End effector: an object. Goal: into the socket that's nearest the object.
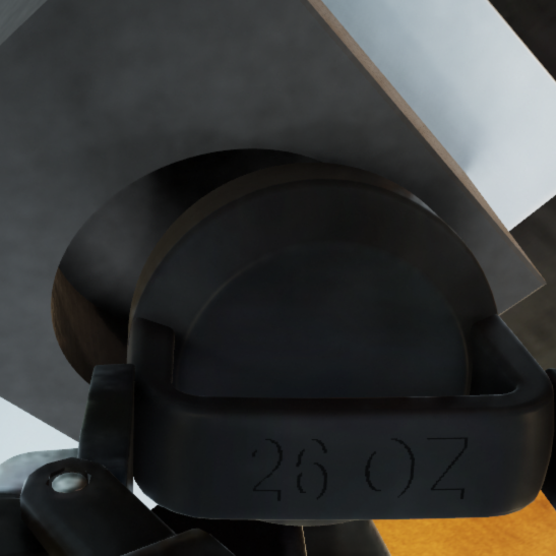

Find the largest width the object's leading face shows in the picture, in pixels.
350

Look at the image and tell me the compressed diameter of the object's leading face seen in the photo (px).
321

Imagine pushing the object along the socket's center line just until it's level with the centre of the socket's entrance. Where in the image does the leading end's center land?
(287, 290)

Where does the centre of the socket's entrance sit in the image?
(228, 298)

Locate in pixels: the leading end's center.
(303, 333)

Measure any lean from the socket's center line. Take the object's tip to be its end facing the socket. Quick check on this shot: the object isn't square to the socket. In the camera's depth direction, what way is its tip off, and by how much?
Away from the camera, 22.0°

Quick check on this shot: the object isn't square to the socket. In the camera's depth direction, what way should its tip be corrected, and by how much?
Toward the camera, 22.0°

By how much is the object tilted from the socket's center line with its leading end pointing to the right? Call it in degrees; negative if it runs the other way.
1.0

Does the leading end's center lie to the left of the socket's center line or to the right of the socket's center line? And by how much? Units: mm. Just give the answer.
13 mm right
